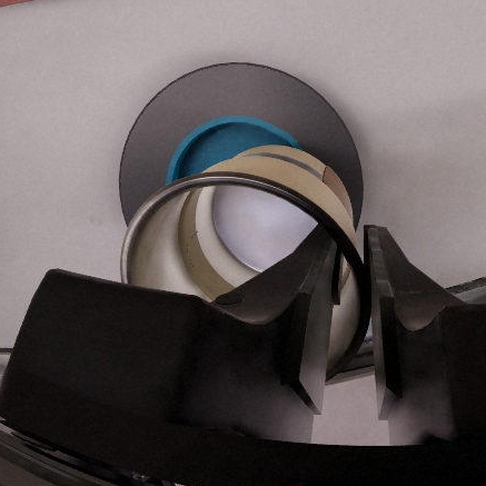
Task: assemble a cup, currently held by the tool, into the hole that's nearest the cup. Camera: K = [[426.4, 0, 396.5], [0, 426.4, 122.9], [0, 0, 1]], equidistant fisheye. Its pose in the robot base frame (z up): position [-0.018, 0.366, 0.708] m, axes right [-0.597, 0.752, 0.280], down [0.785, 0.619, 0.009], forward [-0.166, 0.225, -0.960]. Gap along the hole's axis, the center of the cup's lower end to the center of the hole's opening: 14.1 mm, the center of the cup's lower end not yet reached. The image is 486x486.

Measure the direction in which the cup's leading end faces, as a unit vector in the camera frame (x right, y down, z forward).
[-0.11, -0.12, 0.99]
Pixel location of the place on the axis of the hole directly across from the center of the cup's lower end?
(235, 196)
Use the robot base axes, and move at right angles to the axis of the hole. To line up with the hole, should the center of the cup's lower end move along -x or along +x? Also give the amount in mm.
6 mm +x
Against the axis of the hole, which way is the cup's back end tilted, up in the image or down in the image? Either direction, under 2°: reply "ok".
down
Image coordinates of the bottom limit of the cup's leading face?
(283, 275)
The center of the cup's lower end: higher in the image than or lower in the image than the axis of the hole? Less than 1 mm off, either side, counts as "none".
lower
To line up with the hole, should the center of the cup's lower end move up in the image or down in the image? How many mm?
9 mm up
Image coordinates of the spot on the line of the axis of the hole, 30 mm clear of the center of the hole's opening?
(232, 203)
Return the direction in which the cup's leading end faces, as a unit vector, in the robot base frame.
[-0.20, 0.07, -0.98]
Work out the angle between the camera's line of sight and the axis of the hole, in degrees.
11
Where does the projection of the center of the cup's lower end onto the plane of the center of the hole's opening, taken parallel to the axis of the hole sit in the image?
(278, 208)
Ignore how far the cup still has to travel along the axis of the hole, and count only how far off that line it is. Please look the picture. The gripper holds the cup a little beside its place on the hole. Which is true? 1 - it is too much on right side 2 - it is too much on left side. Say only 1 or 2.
1
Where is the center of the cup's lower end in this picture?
(278, 214)
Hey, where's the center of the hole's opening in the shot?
(238, 191)
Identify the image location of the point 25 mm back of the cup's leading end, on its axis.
(269, 234)
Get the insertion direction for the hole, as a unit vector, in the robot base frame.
[0.00, 0.00, -1.00]
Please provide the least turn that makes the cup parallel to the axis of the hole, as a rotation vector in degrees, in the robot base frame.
[-4, -11, 0]
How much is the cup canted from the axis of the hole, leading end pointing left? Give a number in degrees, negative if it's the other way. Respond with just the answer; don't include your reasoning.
-10
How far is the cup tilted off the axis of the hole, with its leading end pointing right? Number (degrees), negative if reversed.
10
